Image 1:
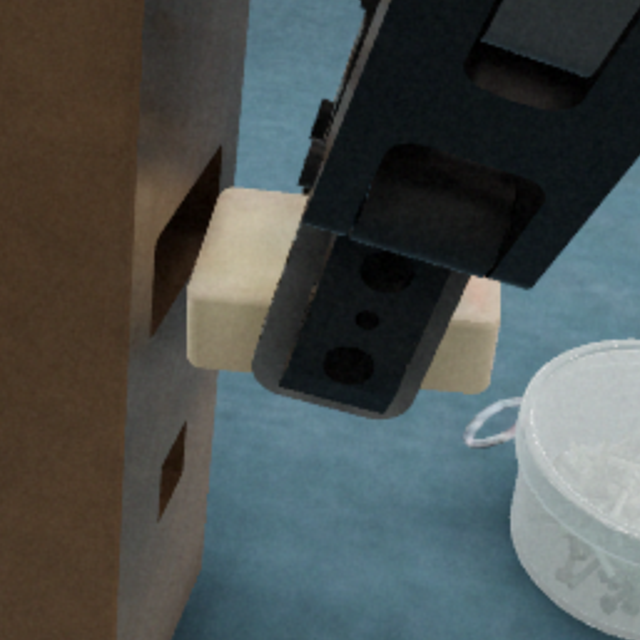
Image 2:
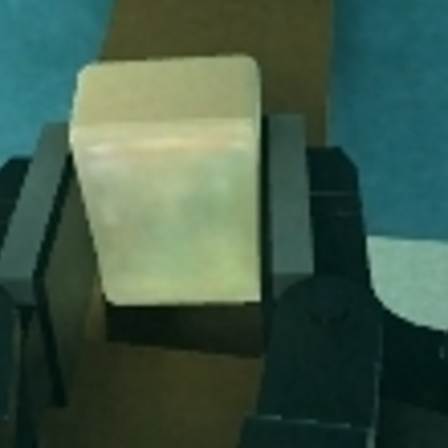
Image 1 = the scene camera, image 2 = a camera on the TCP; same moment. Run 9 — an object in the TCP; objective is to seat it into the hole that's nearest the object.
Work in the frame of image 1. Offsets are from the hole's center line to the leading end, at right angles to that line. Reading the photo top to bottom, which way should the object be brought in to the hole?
Toward the top
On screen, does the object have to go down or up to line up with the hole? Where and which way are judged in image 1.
Up
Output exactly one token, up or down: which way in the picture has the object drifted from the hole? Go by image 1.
down
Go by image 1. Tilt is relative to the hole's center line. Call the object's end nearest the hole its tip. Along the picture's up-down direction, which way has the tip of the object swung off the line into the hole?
Downward
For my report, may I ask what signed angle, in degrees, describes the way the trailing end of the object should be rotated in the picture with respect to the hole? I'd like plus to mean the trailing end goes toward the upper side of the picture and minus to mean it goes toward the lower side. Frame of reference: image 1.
-5°
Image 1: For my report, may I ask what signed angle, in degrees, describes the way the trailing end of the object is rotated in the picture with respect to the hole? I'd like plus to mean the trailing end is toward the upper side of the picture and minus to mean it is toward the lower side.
+5°
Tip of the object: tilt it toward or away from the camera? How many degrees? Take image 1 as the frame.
Away, 2°
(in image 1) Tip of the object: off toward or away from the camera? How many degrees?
Toward, 2°
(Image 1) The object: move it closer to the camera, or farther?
Closer
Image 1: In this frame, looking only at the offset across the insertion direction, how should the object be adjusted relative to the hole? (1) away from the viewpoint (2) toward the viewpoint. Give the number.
2
